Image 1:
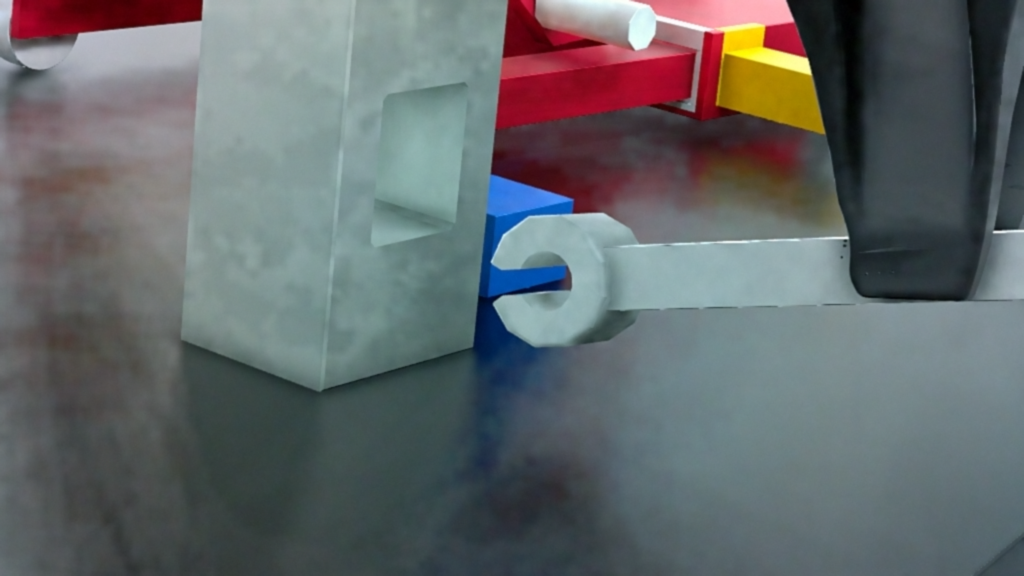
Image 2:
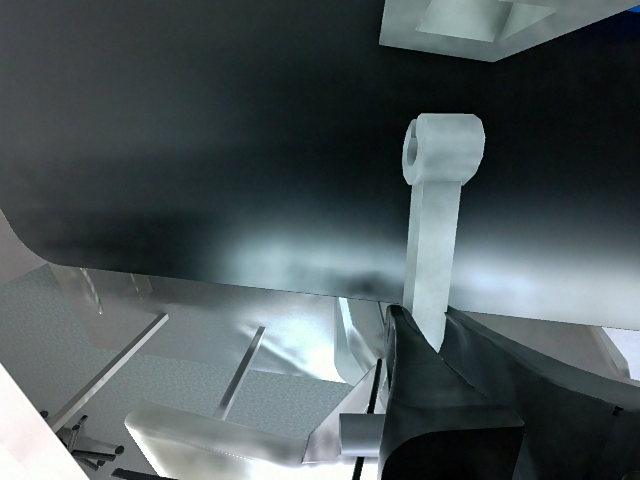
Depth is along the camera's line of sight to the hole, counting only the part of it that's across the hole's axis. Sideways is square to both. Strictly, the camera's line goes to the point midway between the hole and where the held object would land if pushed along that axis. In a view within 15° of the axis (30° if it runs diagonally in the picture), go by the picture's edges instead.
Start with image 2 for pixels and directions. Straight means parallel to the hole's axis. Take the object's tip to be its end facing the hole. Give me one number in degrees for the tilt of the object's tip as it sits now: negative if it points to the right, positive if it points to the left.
+14°
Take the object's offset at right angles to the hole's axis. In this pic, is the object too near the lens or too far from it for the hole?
Too far
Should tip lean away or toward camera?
toward
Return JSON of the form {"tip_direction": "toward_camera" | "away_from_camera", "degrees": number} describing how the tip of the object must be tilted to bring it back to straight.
{"tip_direction": "toward_camera", "degrees": 12}
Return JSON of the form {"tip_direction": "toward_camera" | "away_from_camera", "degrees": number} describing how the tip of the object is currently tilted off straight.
{"tip_direction": "away_from_camera", "degrees": 12}
